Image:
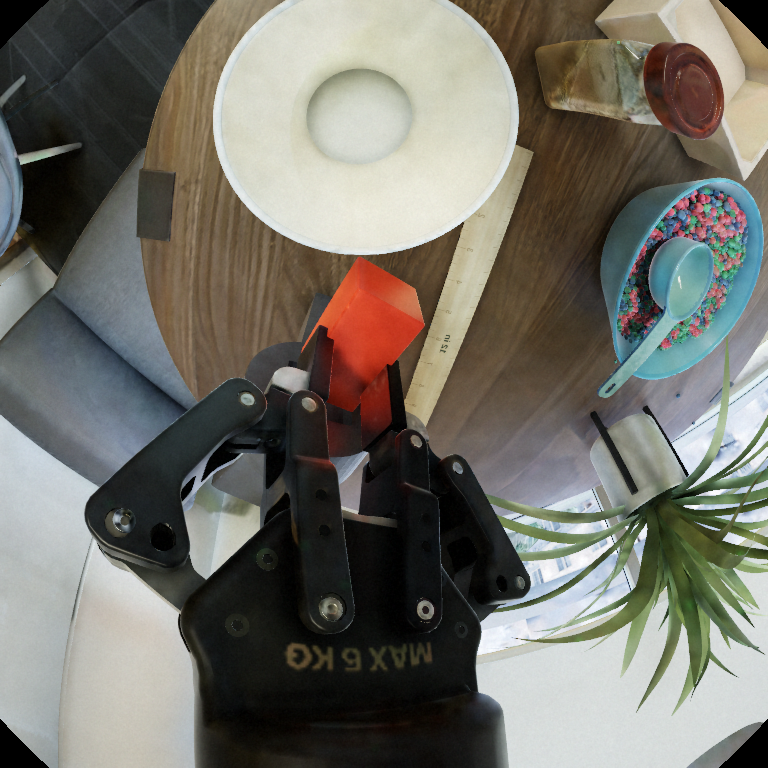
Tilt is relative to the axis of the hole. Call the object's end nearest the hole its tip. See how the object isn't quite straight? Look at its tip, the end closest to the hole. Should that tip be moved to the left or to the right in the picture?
Right
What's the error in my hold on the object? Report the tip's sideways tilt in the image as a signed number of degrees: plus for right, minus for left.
-8°
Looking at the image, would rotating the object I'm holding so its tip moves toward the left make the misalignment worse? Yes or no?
Yes
